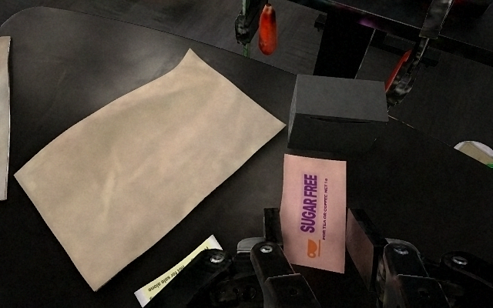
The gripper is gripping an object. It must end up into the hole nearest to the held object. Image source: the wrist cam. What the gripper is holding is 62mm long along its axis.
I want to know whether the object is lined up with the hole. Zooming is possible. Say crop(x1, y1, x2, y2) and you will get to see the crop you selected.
crop(210, 60, 450, 300)
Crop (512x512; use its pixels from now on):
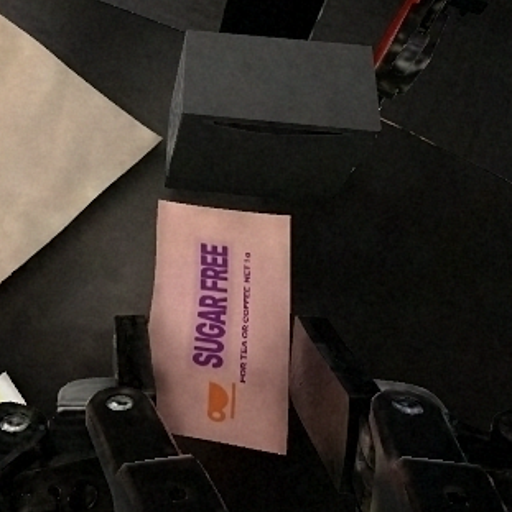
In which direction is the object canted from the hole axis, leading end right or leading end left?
Right
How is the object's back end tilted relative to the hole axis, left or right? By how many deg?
Left, 2°
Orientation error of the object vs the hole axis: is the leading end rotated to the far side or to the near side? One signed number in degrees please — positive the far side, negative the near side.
-1
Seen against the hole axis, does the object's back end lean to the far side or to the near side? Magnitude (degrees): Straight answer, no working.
Far side, 1°
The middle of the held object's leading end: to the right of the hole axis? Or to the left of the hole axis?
Left
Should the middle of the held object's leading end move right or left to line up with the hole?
Right
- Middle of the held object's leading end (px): [223, 208]
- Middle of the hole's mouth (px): [276, 130]
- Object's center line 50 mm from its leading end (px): [215, 393]
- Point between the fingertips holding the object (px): [214, 351]
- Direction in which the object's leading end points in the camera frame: [0.13, -0.88, 0.45]
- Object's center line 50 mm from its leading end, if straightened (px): [220, 393]
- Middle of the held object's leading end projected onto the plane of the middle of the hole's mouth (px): [224, 126]
